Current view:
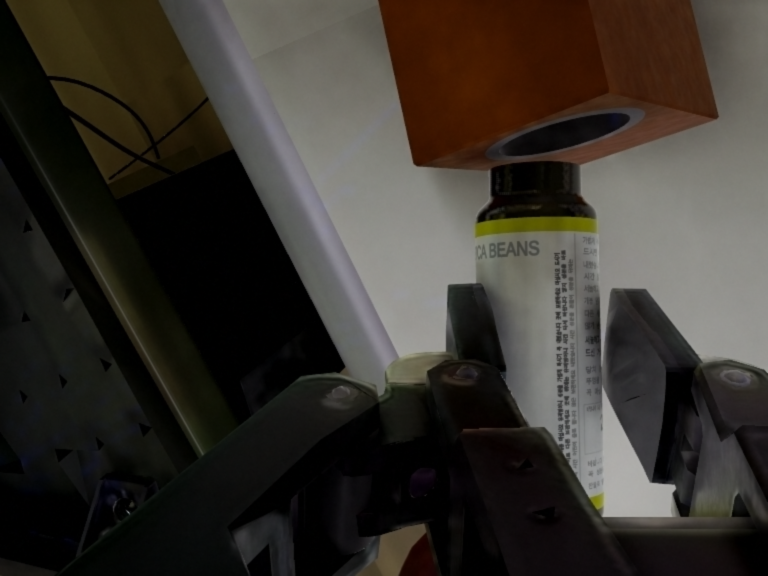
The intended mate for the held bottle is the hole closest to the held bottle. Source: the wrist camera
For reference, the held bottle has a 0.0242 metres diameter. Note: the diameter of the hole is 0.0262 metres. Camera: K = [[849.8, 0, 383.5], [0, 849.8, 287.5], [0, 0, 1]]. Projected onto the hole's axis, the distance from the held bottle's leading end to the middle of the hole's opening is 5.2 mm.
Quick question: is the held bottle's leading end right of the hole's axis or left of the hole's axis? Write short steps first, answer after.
Leading end at (534, 169), hole at (563, 135)
Gap along the axis ≈ 5.2 mm
Pushed straight in, it lands at (528, 144)
Its miss has a component of 35.9 px left
Scale that way ≈ 5.12 px/mm
Offset = 35.9 / 5.12 = 7.0 mm
Answer: Left
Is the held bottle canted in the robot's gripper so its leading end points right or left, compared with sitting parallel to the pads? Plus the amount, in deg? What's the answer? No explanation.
1 degree left
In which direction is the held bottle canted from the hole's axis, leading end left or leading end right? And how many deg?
11 degrees right
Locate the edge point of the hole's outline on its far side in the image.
(565, 148)
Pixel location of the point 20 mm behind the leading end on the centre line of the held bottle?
(536, 269)
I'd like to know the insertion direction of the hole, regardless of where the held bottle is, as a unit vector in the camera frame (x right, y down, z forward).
[-0.21, -0.98, 0.08]
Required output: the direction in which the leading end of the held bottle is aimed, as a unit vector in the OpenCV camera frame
[-0.02, -1.00, 0.03]
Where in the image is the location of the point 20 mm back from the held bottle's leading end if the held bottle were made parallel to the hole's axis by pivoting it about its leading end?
(556, 266)
